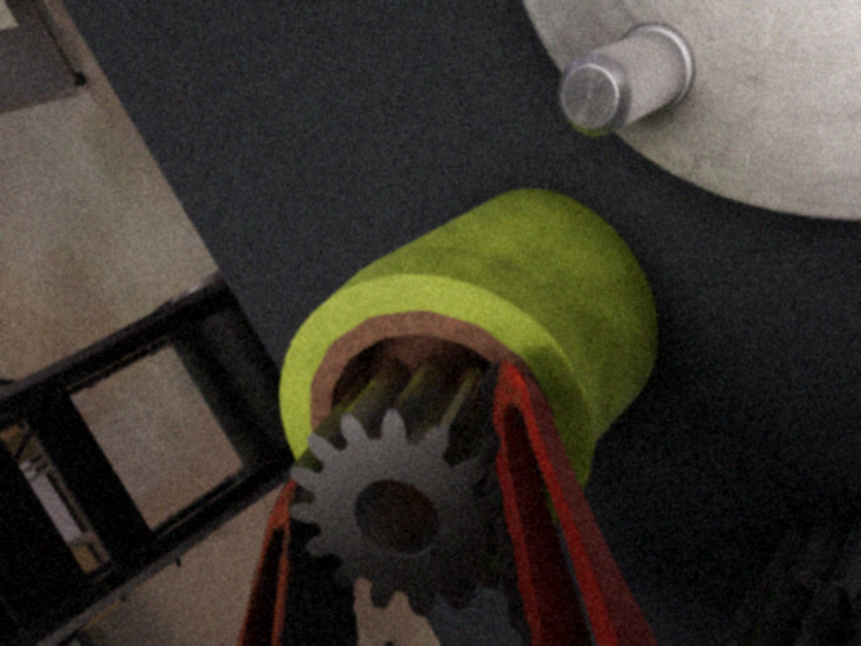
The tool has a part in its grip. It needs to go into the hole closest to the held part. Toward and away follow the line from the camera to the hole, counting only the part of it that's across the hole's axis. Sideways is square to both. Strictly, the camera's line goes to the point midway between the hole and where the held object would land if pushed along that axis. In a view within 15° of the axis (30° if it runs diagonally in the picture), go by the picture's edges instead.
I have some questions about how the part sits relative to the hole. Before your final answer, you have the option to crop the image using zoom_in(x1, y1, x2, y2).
zoom_in(240, 280, 600, 640)
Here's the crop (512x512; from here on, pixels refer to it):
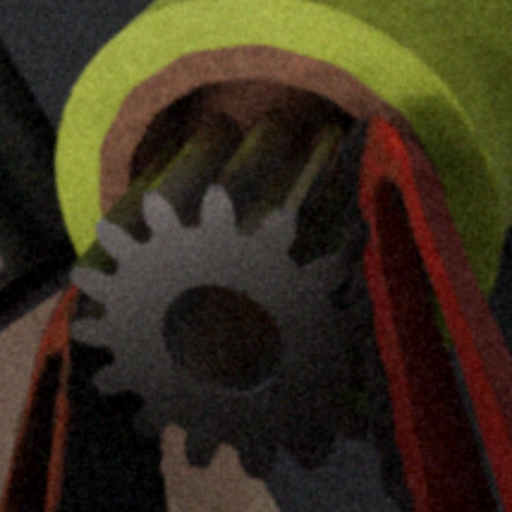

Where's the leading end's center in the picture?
(278, 240)

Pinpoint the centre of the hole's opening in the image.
(266, 214)

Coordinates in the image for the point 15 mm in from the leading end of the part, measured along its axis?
(247, 296)

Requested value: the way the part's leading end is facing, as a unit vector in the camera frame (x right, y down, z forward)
[0.28, -0.33, 0.90]

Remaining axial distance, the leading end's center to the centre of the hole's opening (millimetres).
1.6 mm

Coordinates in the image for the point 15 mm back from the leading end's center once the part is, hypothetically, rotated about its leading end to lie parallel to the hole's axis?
(249, 300)

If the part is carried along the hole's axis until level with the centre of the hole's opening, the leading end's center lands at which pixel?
(281, 234)

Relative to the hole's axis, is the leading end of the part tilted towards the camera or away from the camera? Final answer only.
away

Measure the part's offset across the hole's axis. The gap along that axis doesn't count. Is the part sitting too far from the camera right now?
Yes

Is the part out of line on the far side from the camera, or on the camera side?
On the far side from the camera, 1.9 mm.
